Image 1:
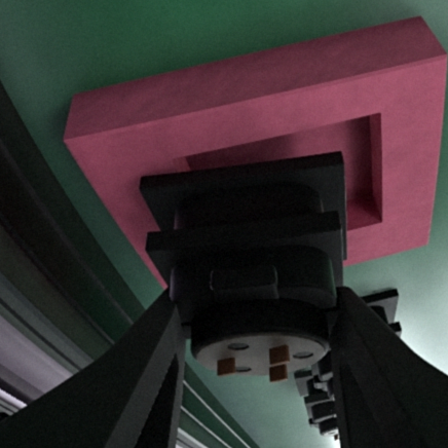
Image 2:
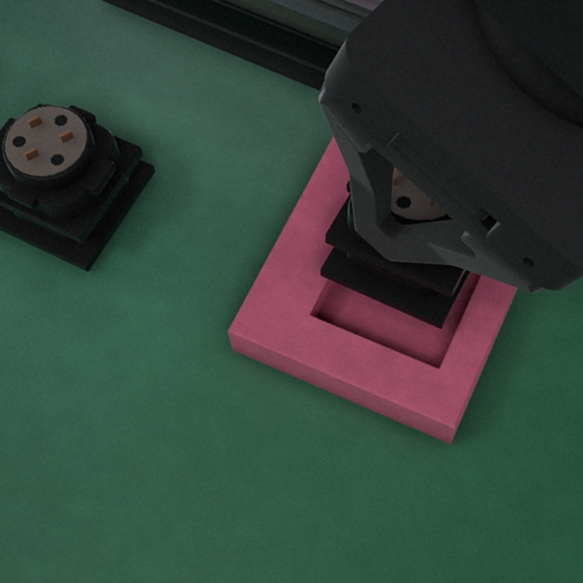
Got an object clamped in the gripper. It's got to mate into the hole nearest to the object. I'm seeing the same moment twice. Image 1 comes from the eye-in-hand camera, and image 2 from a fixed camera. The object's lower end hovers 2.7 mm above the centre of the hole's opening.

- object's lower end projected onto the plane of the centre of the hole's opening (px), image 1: (252, 209)
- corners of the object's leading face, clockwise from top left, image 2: (381, 172), (498, 220), (441, 330), (319, 275)
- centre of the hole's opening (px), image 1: (290, 196)
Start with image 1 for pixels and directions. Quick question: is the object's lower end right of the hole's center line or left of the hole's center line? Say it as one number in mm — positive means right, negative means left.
-10
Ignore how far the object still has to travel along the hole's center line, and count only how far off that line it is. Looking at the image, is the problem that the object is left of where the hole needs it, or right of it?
It's left of it.
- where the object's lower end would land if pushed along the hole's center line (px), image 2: (409, 251)
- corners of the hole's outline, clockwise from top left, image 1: (171, 158), (381, 112), (382, 222), (219, 258)
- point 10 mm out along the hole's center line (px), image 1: (297, 230)
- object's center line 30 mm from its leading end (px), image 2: (418, 193)
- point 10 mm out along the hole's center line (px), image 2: (404, 265)
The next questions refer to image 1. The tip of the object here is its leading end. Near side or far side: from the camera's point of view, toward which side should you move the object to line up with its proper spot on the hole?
Near side
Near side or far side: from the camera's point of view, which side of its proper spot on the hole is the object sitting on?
Far side
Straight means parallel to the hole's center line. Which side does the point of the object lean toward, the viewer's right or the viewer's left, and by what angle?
The viewer's right, 4°
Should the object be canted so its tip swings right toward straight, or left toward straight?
Left
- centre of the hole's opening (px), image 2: (403, 279)
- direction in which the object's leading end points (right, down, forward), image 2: [0.02, 0.49, 0.87]
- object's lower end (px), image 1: (253, 218)
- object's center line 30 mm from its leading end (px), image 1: (259, 332)
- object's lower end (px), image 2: (410, 247)
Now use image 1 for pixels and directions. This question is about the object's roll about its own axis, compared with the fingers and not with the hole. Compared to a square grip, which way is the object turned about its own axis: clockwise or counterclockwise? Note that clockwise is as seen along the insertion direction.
counterclockwise
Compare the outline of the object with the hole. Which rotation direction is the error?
Clockwise
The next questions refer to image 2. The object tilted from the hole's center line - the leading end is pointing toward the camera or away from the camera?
toward
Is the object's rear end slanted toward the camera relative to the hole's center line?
no
